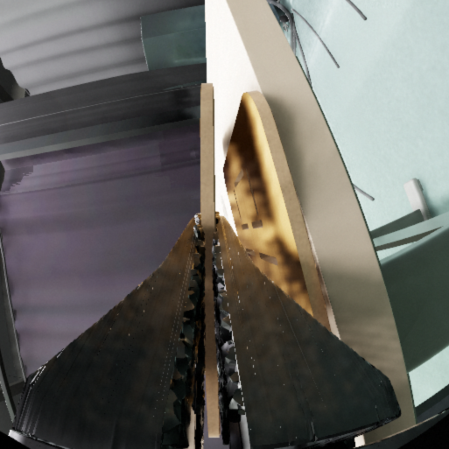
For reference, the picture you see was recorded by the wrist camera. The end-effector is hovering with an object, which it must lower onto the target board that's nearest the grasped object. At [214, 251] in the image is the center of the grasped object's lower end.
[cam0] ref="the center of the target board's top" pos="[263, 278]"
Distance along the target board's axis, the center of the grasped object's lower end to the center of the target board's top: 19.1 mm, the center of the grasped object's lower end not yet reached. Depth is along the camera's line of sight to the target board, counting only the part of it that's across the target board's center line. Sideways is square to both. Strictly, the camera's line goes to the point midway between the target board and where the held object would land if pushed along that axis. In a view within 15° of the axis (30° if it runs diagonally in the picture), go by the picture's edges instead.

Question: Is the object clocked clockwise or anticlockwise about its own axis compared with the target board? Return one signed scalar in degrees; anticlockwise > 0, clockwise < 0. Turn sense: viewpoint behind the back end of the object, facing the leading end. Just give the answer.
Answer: -9
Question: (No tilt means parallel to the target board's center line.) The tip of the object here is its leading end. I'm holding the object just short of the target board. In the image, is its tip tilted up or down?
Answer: Down
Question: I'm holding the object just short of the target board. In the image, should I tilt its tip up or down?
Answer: Up
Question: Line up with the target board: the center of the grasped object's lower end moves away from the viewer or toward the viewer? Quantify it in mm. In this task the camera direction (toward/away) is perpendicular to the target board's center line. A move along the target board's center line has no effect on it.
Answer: Hard to tell from this view: somewhere between 21.0 mm toward and 8.0 mm toward. A closer look or another angle would help.
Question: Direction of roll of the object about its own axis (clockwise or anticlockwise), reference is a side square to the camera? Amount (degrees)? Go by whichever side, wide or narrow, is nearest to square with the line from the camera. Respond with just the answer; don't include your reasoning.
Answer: clockwise, 12 degrees
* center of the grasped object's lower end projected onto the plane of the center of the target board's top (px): [250, 243]
